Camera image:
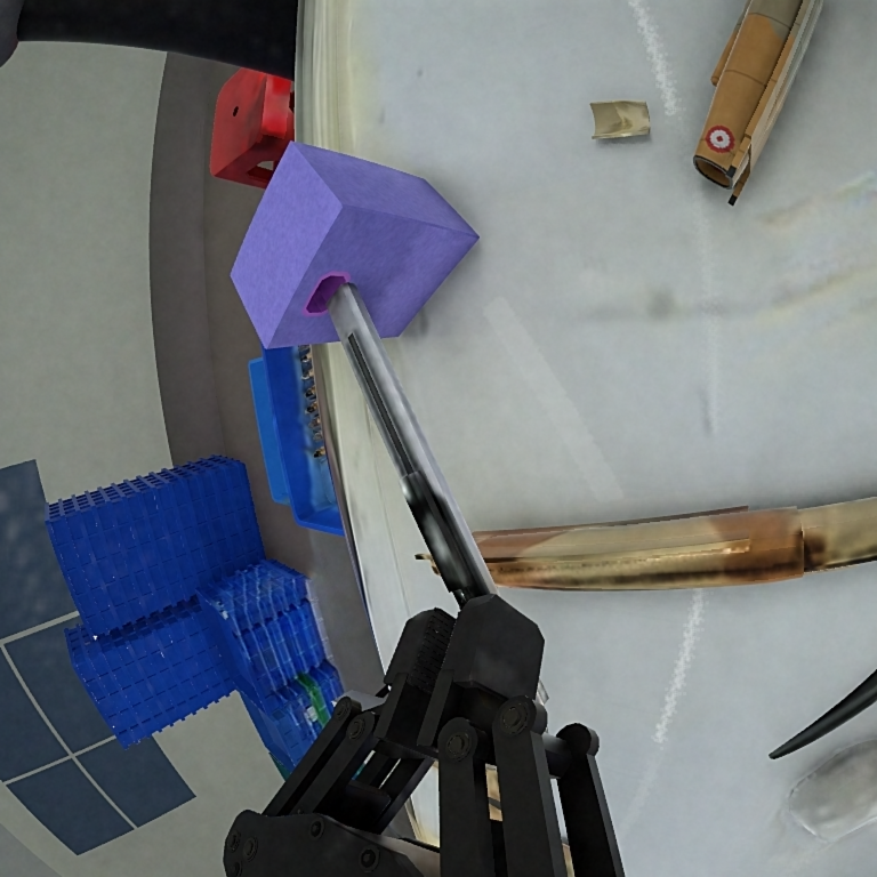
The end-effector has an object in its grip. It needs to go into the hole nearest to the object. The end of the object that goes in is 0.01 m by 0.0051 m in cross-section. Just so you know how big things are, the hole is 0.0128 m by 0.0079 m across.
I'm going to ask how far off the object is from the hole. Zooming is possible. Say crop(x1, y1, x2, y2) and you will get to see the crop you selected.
crop(260, 240, 430, 410)
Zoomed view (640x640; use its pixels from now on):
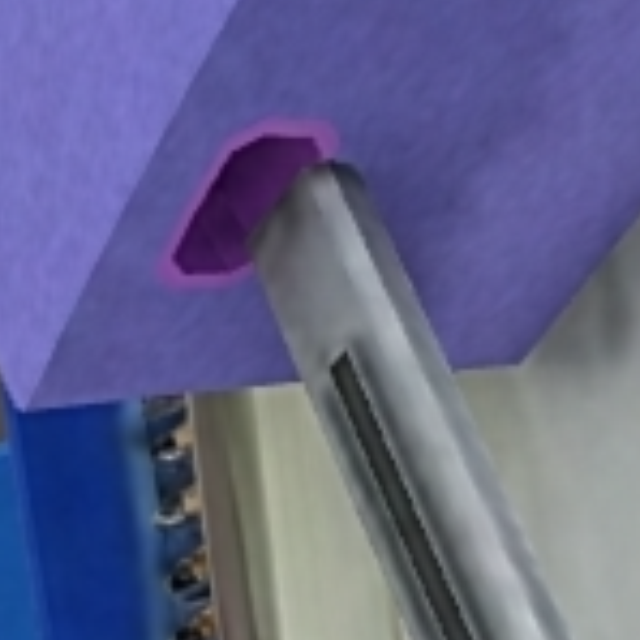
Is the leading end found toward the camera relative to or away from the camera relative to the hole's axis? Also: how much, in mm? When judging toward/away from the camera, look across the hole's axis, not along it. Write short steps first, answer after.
Leading end at (301, 209), hole at (245, 206)
Gap along the axis ≈ 0.7 mm
Pushed straight in, it lands at (297, 202)
Its miss has a component of 24.7 px away from the camera
Scale that way ≈ 8.3 px/mm
Offset = 24.7 / 8.3 = 3.0 mm
Answer: 3.0 mm away
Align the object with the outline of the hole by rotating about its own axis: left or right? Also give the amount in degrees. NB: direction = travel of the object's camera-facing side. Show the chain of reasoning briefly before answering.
Across its leading end, its midline runs from (264, 254) to (341, 162)
Matched to the hole, that would run from (267, 255) to (338, 161)
So it's rolled about 3° right
Answer: 3° left
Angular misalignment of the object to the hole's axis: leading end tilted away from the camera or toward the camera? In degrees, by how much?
1° toward
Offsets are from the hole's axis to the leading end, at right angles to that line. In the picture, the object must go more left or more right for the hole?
More left
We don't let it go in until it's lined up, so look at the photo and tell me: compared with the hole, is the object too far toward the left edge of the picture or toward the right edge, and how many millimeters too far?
Toward the right edge, 3.1 mm
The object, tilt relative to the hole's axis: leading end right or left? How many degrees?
8° right
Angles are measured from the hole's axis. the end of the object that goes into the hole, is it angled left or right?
right
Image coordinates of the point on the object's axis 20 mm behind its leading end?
(405, 447)
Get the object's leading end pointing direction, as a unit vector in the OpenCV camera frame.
[-0.42, -0.89, 0.19]
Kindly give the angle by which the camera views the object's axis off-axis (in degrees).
56
